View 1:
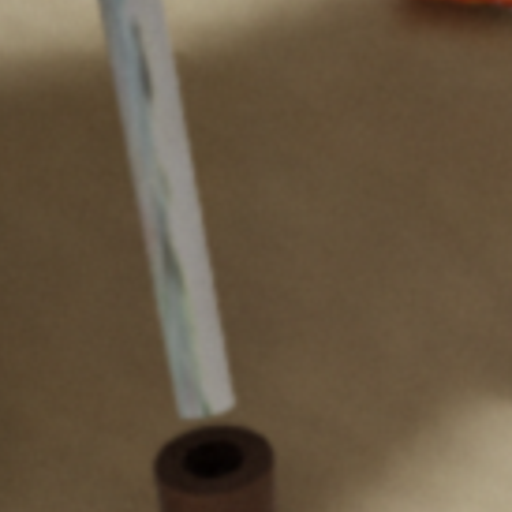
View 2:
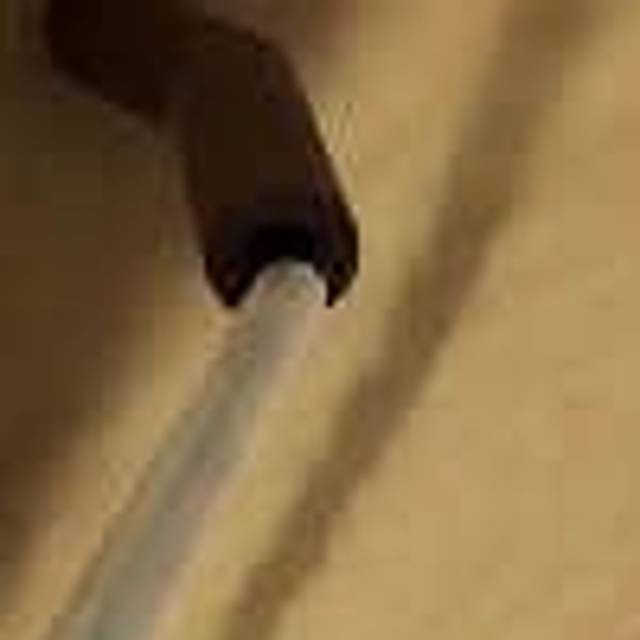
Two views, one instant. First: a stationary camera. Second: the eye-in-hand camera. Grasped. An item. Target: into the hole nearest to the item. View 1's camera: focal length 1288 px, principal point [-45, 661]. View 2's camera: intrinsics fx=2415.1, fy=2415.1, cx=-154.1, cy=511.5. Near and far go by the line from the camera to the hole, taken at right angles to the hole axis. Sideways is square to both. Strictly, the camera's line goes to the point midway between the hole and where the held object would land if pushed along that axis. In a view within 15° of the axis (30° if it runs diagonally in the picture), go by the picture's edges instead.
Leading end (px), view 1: [206, 409]
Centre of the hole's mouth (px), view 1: [213, 459]
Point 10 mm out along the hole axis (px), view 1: [206, 380]
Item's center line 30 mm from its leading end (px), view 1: [151, 110]
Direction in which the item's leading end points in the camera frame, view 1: [0.25, 0.89, 0.38]
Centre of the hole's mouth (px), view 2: [282, 257]
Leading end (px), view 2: [291, 293]
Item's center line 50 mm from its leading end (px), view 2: [146, 554]
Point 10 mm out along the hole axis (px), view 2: [300, 312]
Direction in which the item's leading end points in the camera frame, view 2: [0.34, -0.41, 0.85]
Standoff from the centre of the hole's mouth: 6.4 mm
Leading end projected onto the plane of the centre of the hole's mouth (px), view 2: [280, 259]
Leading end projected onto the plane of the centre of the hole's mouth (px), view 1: [210, 459]
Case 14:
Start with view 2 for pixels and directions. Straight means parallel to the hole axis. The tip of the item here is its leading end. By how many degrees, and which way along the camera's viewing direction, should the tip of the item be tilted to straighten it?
12° toward the camera
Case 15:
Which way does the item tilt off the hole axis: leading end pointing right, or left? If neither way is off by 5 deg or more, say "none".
Right
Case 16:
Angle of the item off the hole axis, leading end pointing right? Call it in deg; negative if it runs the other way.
16
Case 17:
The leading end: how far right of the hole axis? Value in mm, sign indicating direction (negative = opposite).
-0.3
